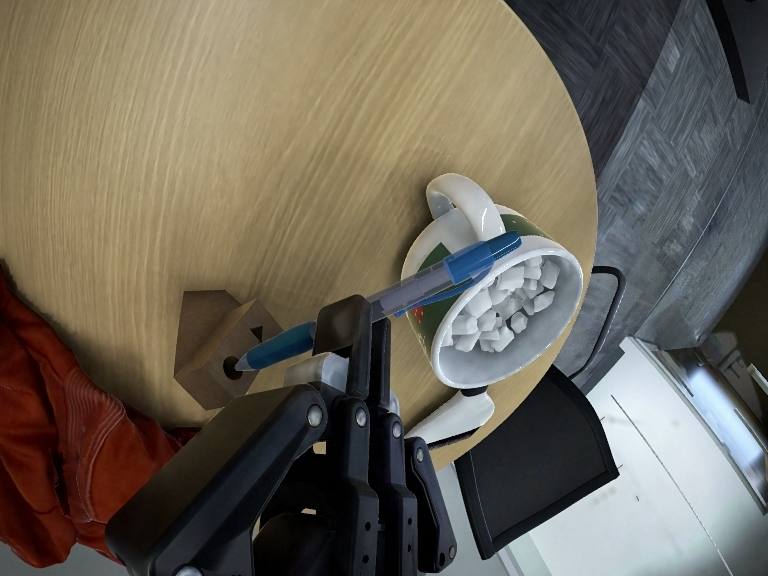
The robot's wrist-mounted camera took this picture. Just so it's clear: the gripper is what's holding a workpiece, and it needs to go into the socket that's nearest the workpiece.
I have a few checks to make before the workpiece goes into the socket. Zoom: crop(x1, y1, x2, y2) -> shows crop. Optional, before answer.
crop(190, 310, 300, 420)
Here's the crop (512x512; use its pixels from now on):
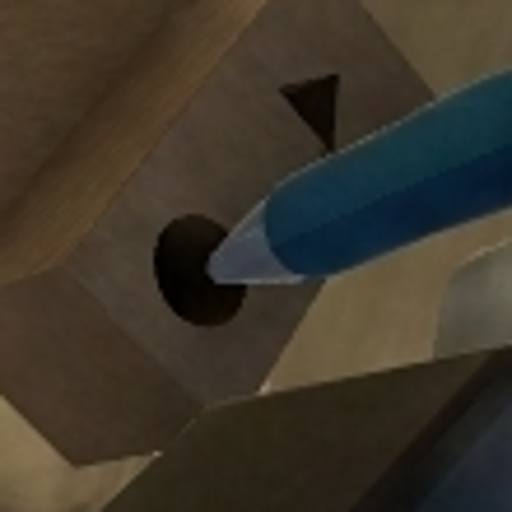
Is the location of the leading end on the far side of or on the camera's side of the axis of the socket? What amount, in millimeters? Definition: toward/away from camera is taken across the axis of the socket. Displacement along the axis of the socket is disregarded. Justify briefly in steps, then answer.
Leading end at (211, 272), socket at (201, 270)
Gap along the axis ≈ 7.2 mm
Pushed straight in, it lands at (173, 284)
Its miss has a component of 30.8 px towards the camera
Scale that way ≈ 7.09 px/mm
Offset = 30.8 / 7.09 = 4.3 mm
Answer: 4.3 mm to the camera's side
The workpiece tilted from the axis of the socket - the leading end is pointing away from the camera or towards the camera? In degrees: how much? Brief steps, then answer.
If it were straight, the workpiece would be seen about 38° from end-on
It's seen about 43° from end-on
Its tail end leans 43 - 38 = 5° away from the camera, so its leading end points towards the camera
Answer: 5° towards
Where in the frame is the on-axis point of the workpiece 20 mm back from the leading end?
(336, 217)
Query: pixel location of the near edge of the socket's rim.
(157, 284)
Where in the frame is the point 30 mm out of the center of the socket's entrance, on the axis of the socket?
(377, 212)
